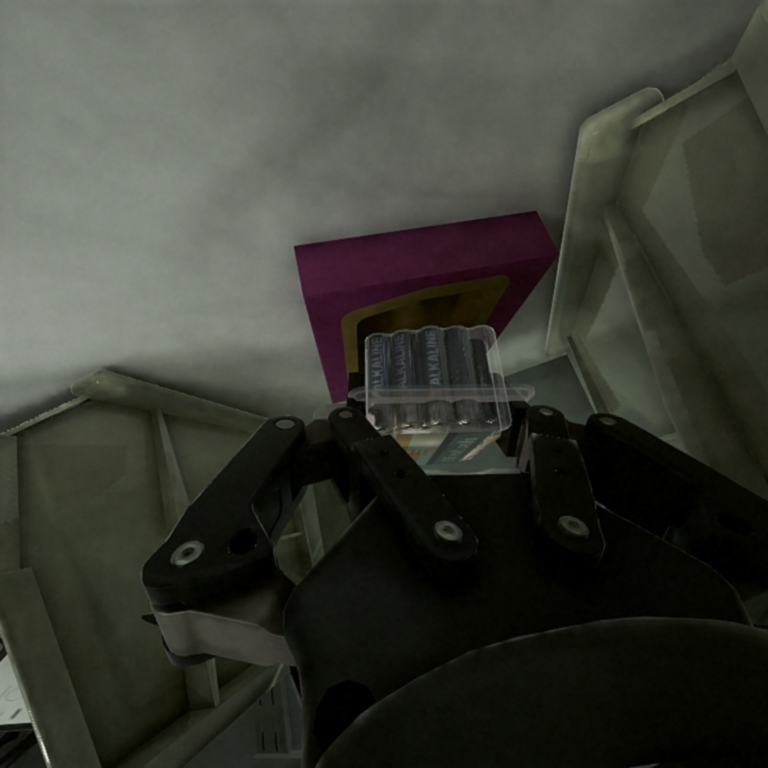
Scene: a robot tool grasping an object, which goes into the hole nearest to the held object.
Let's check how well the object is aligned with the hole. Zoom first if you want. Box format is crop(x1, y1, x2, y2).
crop(280, 240, 540, 500)
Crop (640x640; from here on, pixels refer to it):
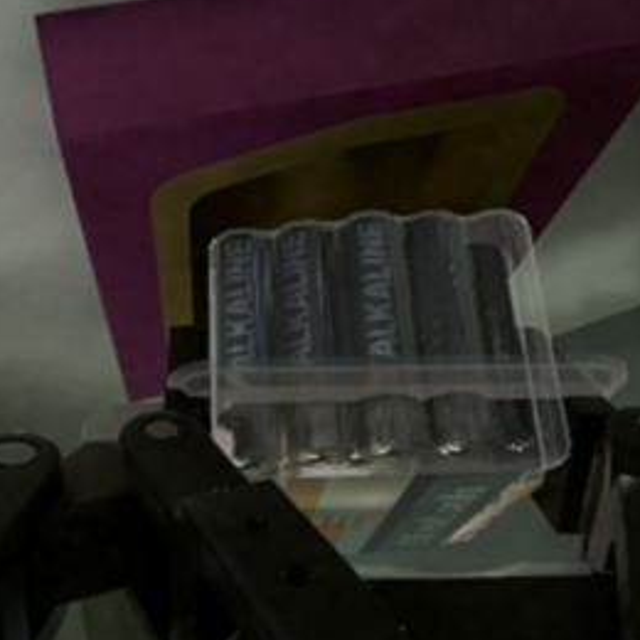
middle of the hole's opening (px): [333, 246]
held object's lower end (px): [348, 298]
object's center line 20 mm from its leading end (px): [356, 392]
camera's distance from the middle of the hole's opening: 17.7 cm
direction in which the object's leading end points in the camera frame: [-0.03, -0.91, 0.41]
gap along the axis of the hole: 12.4 mm
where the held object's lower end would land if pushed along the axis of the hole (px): [332, 245]
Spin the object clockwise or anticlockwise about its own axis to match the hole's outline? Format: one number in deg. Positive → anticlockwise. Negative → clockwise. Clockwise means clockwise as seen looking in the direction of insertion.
-1
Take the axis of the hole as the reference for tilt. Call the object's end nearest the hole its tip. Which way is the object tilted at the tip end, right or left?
Right
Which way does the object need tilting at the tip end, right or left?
Left
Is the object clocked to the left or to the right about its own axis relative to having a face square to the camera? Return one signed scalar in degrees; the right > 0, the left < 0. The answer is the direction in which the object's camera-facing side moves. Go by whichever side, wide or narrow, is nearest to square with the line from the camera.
9
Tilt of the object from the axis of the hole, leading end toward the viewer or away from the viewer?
away
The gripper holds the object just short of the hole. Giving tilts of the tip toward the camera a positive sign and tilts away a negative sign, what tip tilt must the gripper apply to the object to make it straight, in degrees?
+6°
